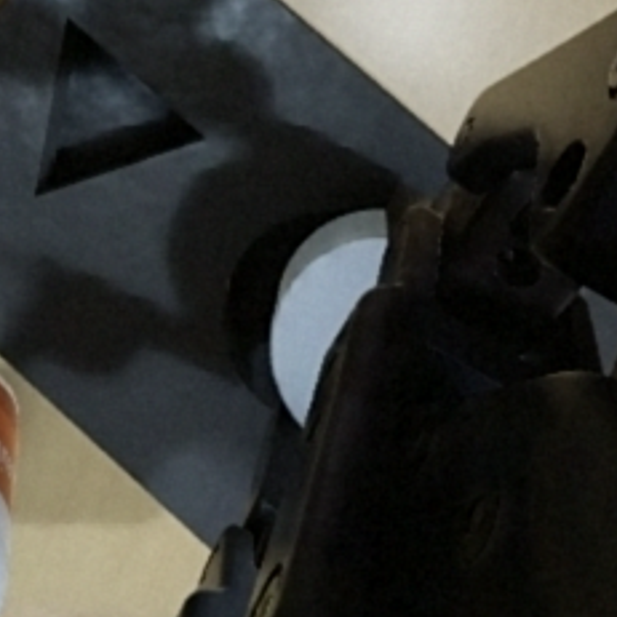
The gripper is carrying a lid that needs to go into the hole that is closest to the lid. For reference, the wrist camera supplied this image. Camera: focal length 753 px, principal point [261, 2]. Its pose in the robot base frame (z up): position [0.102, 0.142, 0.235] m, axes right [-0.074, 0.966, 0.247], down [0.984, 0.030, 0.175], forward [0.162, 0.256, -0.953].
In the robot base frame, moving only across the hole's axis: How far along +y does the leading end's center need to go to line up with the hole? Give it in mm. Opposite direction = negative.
-10.0
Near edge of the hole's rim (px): [320, 211]
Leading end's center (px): [383, 315]
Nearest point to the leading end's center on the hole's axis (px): [331, 334]
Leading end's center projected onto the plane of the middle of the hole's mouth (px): [381, 302]
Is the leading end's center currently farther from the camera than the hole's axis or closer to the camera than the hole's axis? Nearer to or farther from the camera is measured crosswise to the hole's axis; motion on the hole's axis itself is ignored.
Closer
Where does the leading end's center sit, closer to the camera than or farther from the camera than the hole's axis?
Closer
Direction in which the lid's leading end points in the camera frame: [0.12, -0.02, 0.99]
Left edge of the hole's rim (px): [222, 328]
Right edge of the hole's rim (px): [442, 313]
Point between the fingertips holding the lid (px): [382, 322]
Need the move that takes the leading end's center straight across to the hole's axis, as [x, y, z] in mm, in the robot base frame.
[5.4, -10.0, -2.7]
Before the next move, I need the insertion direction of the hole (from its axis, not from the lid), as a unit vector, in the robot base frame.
[0.15, 0.33, -0.93]
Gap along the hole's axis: 6.7 mm
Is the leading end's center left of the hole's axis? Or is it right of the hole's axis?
Right
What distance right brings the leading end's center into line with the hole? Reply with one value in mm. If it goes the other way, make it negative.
-11.1
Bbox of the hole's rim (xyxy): [222, 211, 442, 430]
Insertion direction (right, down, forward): [0.08, -0.01, 1.00]
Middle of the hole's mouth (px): [331, 321]
